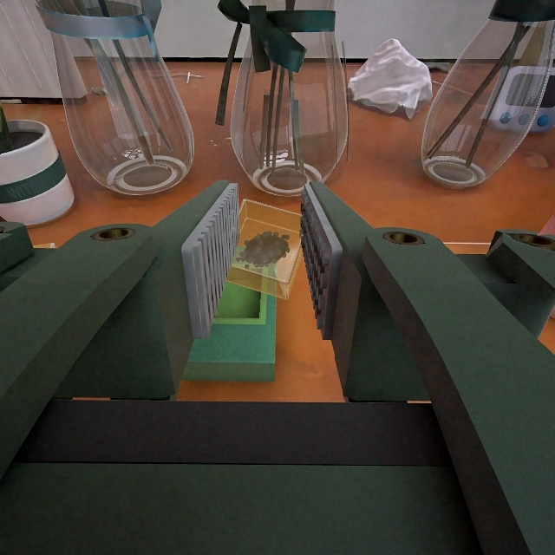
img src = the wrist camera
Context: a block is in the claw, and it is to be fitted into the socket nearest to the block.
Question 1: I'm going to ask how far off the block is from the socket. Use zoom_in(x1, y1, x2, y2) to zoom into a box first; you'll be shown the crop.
zoom_in(120, 160, 390, 430)
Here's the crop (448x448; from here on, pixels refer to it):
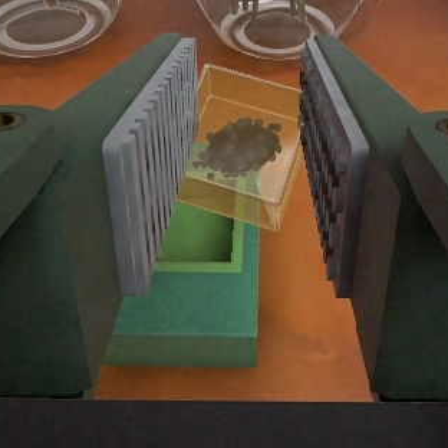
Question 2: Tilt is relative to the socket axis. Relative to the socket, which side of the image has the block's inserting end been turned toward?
Right
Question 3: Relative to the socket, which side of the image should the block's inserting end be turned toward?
Left
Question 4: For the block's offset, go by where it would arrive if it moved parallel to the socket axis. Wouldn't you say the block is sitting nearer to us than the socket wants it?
Yes
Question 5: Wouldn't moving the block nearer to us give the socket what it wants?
No
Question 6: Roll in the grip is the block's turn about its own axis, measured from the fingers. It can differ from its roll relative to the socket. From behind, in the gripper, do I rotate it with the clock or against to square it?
against
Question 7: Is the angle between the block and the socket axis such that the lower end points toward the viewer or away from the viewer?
away
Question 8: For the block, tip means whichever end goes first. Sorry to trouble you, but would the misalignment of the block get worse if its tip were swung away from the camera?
Yes
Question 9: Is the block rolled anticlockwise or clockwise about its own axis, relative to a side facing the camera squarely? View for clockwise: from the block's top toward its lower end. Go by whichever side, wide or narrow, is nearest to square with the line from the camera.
clockwise
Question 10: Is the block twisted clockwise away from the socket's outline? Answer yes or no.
Yes
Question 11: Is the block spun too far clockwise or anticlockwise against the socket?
clockwise
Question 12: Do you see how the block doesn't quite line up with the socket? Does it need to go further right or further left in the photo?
It needs to go further left.
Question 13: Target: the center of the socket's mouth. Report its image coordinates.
[184, 217]
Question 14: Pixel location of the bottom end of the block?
[241, 159]
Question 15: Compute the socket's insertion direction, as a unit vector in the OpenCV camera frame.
[-0.01, 0.68, 0.74]
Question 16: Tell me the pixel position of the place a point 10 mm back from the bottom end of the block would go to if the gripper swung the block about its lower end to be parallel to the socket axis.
[240, 129]
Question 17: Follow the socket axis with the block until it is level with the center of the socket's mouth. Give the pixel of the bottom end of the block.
[243, 229]
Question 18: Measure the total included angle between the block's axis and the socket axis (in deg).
20.1 degrees
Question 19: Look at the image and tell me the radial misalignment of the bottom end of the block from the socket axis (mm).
18.7 mm
